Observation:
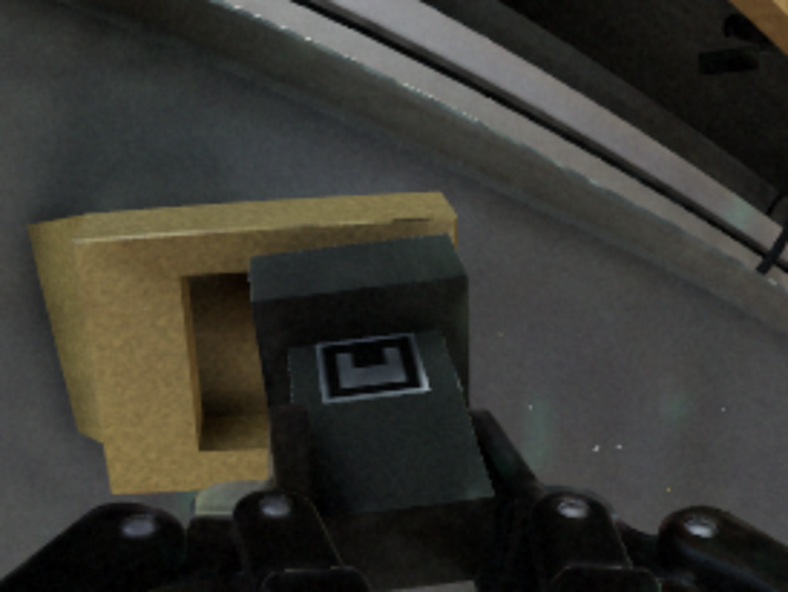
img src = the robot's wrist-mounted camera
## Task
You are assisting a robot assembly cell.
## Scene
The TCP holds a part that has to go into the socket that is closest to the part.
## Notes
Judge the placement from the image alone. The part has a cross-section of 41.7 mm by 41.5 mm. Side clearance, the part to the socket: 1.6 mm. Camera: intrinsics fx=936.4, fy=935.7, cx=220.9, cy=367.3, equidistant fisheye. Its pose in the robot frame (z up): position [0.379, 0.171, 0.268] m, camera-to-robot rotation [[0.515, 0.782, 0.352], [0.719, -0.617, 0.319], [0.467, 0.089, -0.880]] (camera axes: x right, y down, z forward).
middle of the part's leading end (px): (358,329)
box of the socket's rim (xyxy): [179, 263, 385, 452]
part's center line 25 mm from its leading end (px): (371,396)
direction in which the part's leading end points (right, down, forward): [0.02, -0.56, 0.83]
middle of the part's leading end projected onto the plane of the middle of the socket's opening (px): (355,317)
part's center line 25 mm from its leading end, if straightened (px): (369,380)
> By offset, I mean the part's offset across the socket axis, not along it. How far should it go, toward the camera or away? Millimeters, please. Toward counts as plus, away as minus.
-9 mm
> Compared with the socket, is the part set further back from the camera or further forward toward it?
Further forward
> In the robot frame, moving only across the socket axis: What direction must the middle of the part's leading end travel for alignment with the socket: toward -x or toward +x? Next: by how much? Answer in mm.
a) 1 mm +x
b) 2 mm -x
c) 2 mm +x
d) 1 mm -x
c
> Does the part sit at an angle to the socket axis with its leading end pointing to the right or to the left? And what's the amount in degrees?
0°
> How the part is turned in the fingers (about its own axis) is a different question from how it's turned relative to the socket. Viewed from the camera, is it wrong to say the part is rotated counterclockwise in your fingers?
No
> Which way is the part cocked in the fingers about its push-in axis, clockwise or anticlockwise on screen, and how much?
anticlockwise, 10°
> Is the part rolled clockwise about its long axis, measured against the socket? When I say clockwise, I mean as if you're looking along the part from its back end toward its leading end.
no
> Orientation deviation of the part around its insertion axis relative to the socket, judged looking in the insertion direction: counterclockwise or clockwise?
counterclockwise
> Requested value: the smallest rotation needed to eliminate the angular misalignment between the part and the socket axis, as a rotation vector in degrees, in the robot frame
[-3, -6, -5]
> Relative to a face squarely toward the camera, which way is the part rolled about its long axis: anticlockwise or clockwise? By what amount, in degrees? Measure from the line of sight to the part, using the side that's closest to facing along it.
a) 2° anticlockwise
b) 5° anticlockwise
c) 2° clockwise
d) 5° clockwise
d
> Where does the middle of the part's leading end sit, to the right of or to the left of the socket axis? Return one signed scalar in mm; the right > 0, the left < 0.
17
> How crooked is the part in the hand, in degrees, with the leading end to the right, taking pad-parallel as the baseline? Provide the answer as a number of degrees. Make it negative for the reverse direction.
0
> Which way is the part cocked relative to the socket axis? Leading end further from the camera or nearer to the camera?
nearer
